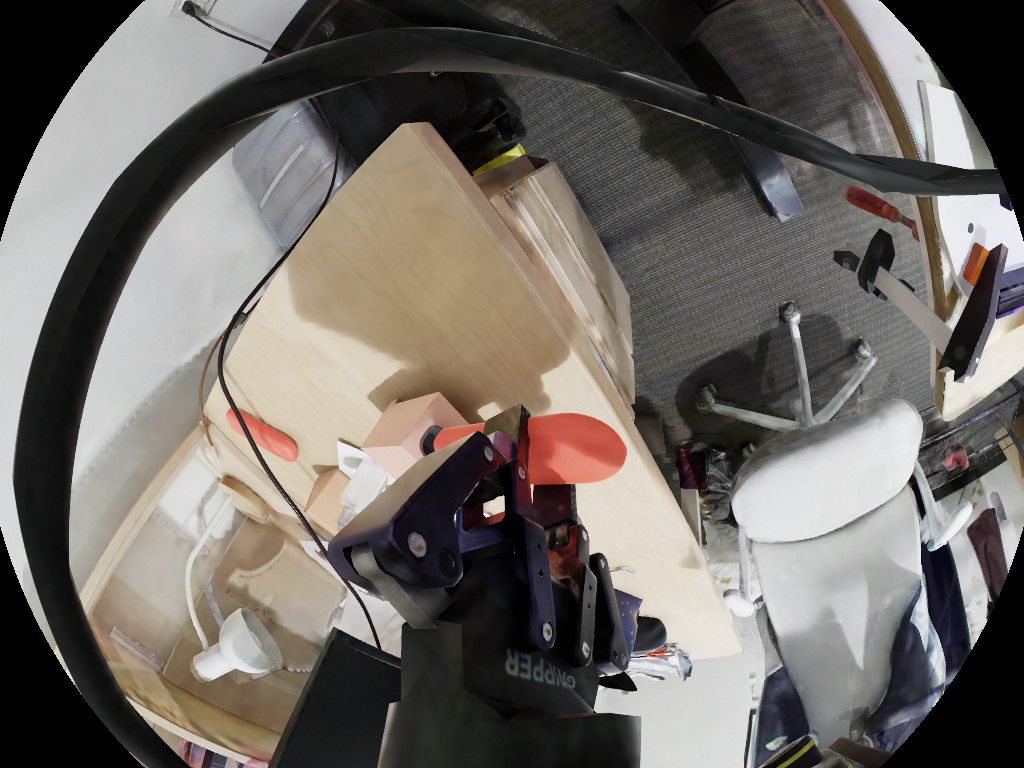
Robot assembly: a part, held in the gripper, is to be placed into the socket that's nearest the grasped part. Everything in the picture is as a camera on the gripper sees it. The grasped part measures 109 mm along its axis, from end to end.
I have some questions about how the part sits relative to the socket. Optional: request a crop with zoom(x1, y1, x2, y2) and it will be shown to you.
zoom(390, 310, 720, 640)
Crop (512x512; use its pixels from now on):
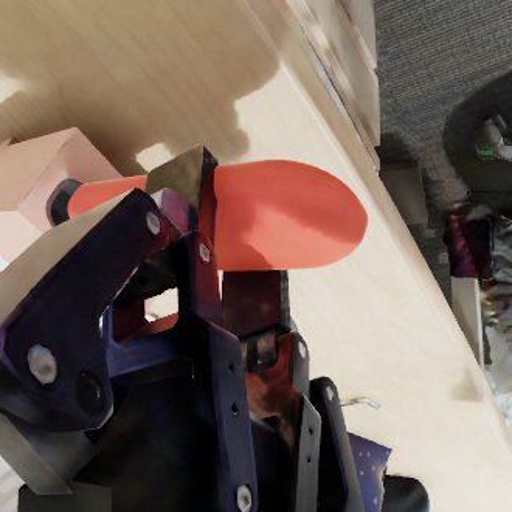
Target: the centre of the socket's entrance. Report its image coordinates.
(92,229)
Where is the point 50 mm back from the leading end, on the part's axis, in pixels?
(199,223)
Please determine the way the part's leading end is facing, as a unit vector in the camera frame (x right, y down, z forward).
[-0.70, 0.17, 0.69]
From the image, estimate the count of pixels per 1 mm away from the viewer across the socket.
2.0
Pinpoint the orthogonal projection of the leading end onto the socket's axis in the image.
(111,228)
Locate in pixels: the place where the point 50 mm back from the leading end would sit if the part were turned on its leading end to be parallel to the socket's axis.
(200,223)
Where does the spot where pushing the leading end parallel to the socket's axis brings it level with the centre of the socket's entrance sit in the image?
(89,228)
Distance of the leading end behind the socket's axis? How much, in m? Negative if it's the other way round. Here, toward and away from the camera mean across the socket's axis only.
-0.0018
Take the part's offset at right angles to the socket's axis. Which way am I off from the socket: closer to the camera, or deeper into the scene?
Closer to the camera.
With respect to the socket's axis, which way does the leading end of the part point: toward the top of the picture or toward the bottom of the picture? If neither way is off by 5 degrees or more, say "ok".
ok
